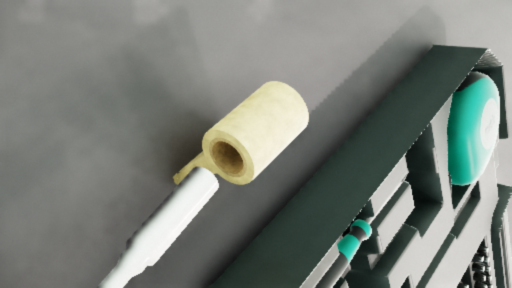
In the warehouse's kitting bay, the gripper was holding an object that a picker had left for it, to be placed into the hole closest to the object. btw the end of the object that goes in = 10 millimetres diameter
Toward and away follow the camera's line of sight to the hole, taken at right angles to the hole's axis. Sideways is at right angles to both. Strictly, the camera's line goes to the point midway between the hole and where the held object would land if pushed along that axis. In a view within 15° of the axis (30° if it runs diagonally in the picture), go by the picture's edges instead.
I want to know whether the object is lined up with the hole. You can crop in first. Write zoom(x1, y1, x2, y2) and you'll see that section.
zoom(130, 120, 280, 270)
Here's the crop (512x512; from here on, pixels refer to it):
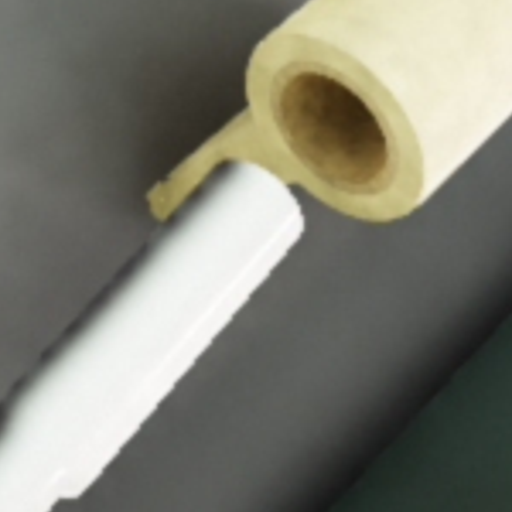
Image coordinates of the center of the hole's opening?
[333, 129]
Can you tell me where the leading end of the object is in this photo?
[256, 201]
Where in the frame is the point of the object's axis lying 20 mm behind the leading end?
[124, 351]
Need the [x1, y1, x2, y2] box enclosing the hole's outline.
[281, 72, 387, 184]
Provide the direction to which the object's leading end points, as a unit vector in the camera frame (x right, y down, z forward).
[0.50, -0.60, 0.62]
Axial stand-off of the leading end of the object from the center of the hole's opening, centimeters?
0.98 cm
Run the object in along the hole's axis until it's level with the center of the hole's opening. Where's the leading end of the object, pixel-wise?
[322, 141]
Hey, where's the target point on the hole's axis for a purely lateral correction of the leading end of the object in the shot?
[267, 188]
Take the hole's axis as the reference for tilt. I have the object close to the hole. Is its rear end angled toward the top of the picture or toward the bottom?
Bottom
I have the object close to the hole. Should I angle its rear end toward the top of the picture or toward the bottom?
Top
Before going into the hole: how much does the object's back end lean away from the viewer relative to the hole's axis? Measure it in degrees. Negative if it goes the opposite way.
-0.2
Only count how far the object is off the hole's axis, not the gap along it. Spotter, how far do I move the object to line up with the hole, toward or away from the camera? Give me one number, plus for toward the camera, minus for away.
+2.7 mm
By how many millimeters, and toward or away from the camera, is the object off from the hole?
2.7 mm away from the camera.
